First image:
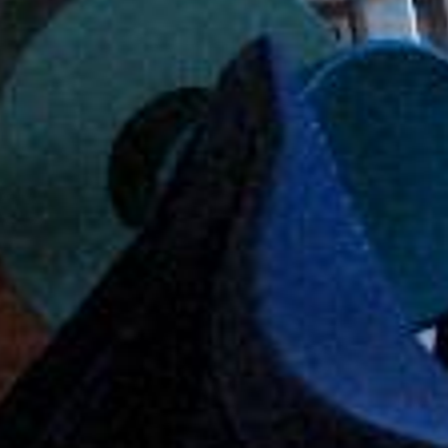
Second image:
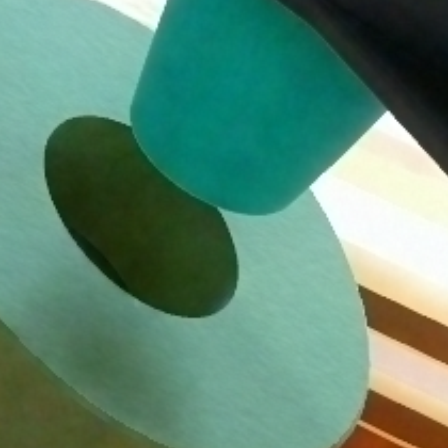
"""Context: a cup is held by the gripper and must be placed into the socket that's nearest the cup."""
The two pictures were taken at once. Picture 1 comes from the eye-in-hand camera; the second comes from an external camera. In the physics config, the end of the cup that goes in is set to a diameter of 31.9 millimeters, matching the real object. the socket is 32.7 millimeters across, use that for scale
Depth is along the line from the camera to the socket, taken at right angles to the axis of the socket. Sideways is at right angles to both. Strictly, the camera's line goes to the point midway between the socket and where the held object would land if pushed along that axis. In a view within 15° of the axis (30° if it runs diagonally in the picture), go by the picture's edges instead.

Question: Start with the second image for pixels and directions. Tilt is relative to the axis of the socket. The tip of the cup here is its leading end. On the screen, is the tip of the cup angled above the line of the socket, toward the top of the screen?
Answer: No
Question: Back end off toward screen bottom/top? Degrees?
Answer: Toward screen top, 12°
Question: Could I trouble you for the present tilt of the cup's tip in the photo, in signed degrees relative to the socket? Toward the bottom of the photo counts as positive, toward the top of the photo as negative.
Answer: +12°
